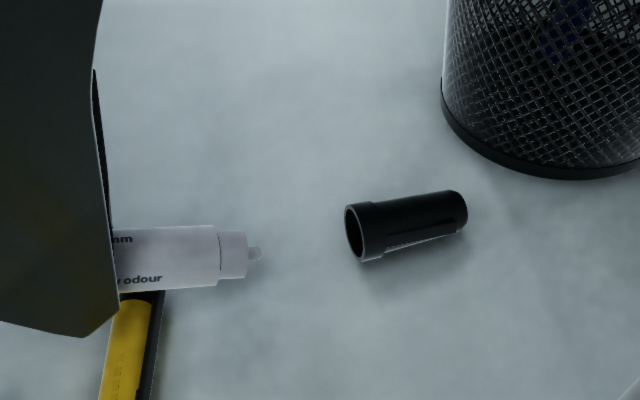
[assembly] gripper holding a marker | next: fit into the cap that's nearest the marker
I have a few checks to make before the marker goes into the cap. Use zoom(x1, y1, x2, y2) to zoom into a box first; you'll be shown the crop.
zoom(40, 30, 410, 400)
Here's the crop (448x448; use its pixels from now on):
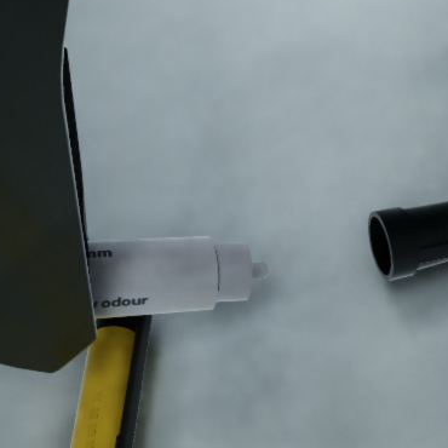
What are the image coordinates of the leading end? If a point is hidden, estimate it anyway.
[268, 269]
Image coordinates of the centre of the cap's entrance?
[380, 246]
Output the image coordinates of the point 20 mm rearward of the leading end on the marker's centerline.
[177, 275]
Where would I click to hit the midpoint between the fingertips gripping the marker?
[96, 290]
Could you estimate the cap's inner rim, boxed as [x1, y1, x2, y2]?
[369, 217, 390, 275]
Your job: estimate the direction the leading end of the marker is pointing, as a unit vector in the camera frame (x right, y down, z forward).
[0.92, -0.02, 0.40]
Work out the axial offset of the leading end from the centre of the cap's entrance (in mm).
26.9
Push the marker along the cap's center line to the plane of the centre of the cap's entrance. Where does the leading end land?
[382, 243]
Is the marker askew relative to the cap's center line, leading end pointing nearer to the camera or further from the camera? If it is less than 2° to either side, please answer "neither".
Further
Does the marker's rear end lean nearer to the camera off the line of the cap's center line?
Yes
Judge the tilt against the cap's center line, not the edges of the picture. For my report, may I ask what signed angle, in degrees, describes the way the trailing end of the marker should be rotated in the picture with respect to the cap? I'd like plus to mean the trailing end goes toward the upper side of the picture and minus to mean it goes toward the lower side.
-9°
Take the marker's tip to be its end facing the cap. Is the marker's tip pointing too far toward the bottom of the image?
Yes
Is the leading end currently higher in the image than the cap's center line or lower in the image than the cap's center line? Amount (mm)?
0.4 mm higher
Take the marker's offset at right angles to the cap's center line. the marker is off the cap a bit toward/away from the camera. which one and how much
toward, 2.6 mm
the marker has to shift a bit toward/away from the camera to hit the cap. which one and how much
away, 2.6 mm
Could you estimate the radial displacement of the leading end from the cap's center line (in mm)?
2.7
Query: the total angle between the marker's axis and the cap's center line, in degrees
14
